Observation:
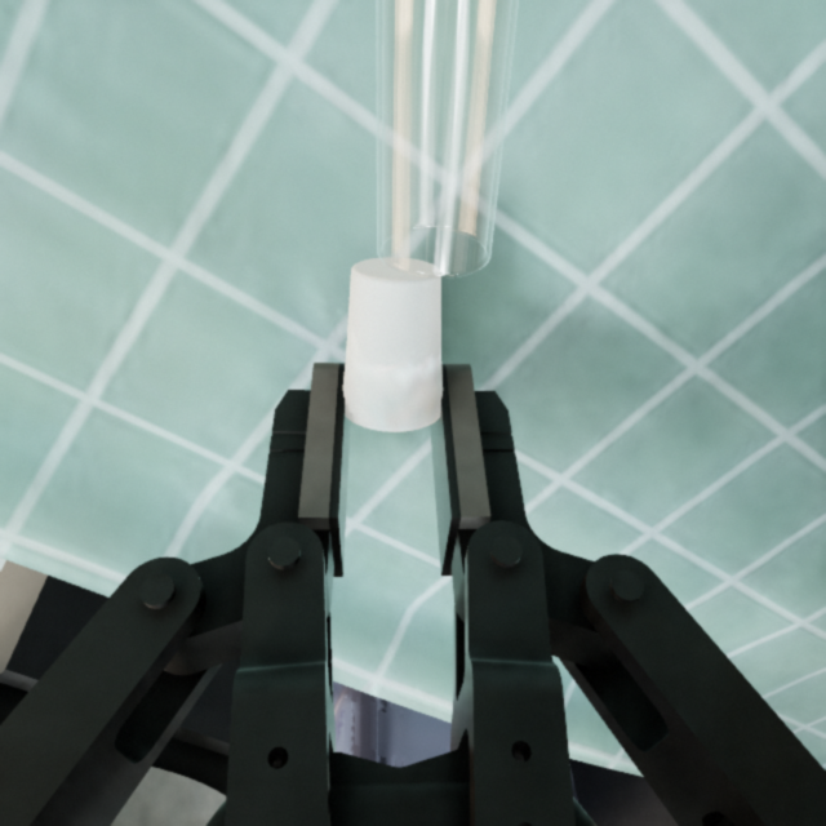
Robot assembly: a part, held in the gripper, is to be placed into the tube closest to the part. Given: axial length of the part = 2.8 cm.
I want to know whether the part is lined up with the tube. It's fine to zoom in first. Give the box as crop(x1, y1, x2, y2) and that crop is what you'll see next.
crop(270, 190, 550, 470)
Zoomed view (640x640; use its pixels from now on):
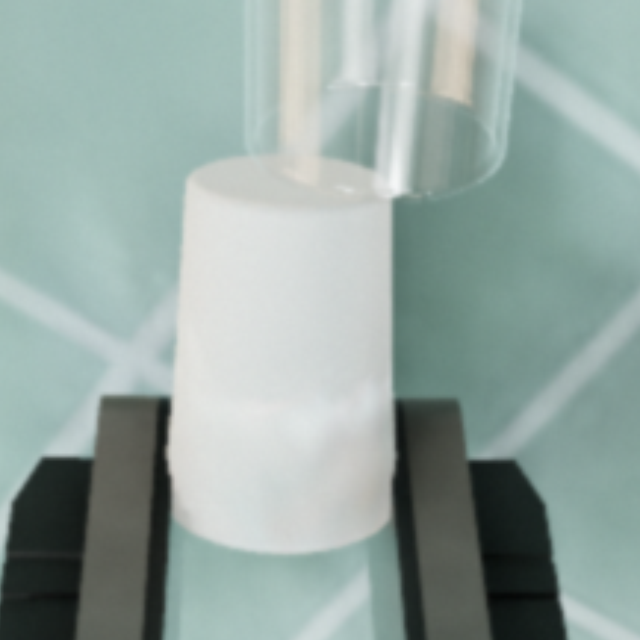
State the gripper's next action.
Swing the part's back end 12° away from the camera, pivoting on its leading end. Shift the part 6.5 mm right. Then push it straight in.
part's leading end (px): (289, 177)
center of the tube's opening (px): (374, 142)
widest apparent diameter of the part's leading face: 206 px
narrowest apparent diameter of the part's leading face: 54 px
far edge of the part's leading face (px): (292, 152)
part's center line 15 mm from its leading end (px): (284, 359)
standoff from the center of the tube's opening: 3.1 mm
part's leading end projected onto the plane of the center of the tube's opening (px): (289, 140)
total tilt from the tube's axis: 12°
